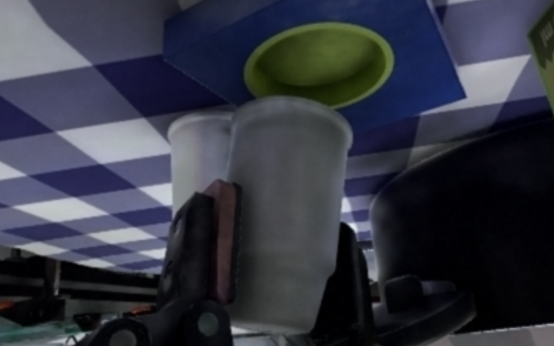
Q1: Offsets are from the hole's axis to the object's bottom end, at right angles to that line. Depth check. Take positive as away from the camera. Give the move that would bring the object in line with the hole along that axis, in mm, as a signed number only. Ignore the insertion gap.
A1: -14.9
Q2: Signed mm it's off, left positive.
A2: 12.4 mm
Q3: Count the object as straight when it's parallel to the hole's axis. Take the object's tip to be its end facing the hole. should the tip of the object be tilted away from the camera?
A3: no
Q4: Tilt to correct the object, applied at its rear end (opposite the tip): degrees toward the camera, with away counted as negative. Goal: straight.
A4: -6°
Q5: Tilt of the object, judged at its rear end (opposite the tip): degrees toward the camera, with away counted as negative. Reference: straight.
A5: 6°
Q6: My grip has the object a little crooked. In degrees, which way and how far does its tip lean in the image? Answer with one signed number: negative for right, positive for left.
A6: -11°
